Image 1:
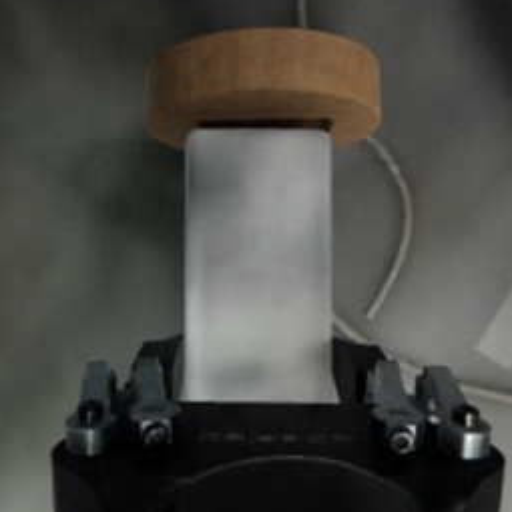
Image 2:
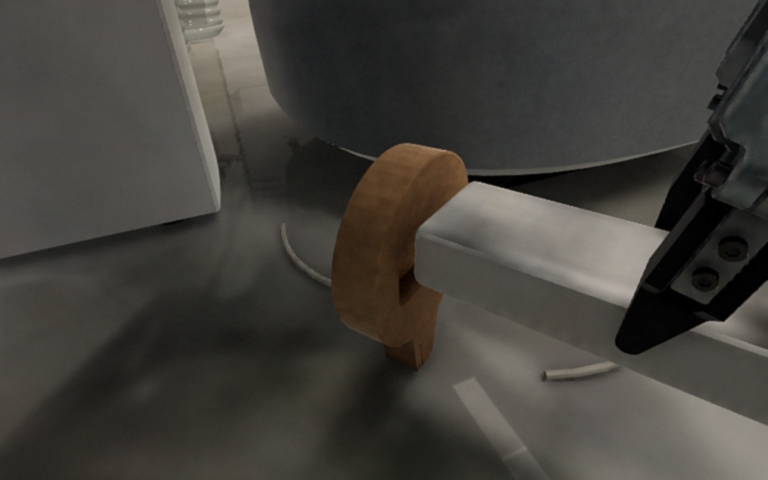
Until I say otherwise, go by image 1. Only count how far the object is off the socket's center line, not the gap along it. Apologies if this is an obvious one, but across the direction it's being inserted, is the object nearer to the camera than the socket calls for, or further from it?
nearer

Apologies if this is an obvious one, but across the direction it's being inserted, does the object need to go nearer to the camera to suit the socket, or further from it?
further

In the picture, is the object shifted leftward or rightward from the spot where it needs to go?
It's shifted leftward.

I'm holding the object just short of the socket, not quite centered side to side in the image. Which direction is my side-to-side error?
Leftward.

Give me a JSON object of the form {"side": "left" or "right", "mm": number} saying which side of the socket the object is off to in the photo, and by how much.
{"side": "left", "mm": 2}
